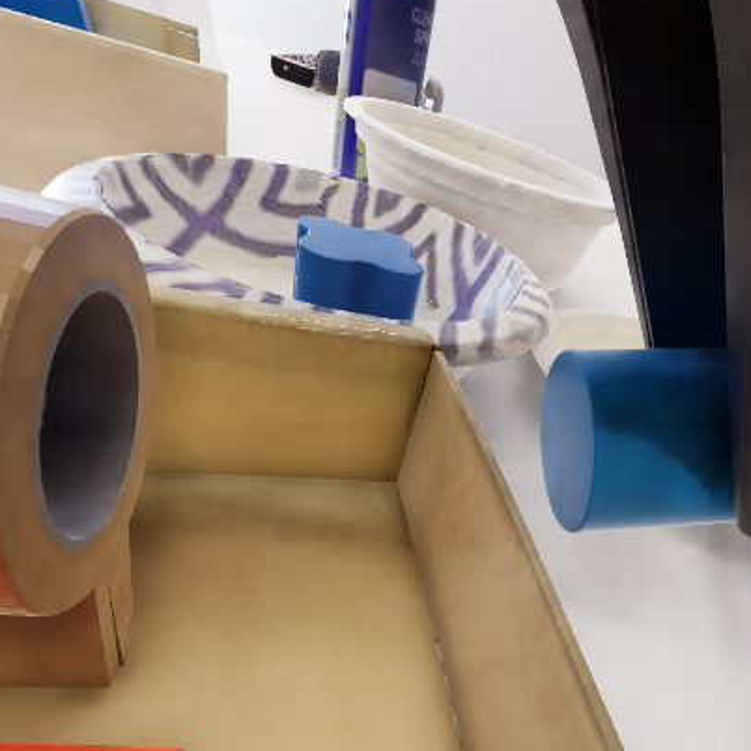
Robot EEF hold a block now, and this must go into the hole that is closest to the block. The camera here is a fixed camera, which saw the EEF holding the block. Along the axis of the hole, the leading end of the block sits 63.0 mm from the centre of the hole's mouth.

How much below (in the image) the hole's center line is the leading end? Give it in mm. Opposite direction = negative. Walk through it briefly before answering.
Leading end at [563, 442], hole at [98, 417]
Gap along the axis ≈ 63.0 mm
Pushed straight in, it lands at [109, 369]
Its miss has a component of 48.8 px up in the image
Scale that way ≈ 8.02 px/mm
Offset = 48.8 / 8.02 = 6.1 mm
=> -6.1
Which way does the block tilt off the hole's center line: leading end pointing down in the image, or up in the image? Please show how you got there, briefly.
Leading end at [563, 442]
20 mm back along its center line: [677, 438]
If it were straight, that would be at [668, 459]
The difference has a component of 21.7 px up in the image
At about 5.89 px/mm, that's 21.7 / 5.89 = 3.7 mm
Its rear end leans asin(3.7 / 20) = 11° that way, so its leading end points down in the image
=> Down
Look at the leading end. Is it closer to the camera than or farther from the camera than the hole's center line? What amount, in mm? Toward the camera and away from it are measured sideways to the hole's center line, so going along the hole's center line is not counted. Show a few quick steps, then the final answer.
Leading end at [563, 442], hole at [98, 417]
Gap along the axis ≈ 63.0 mm
Pushed straight in, it lands at [109, 369]
Its miss has a component of 5.1 px farther from the camera
Scale that way ≈ 2.95 px/mm
Offset = 5.1 / 2.95 = 1.7 mm
=> 1.7 mm farther
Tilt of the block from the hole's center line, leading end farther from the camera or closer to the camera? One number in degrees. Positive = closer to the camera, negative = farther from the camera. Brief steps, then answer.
If it were straight, the block would be seen about 114° from end-on
It's seen about 107° from end-on
Its rear end leans 114 - 107 = 7° closer to the camera, so its leading end points farther from the camera
=> -7
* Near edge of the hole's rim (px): [41, 415]
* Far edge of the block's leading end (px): [539, 439]
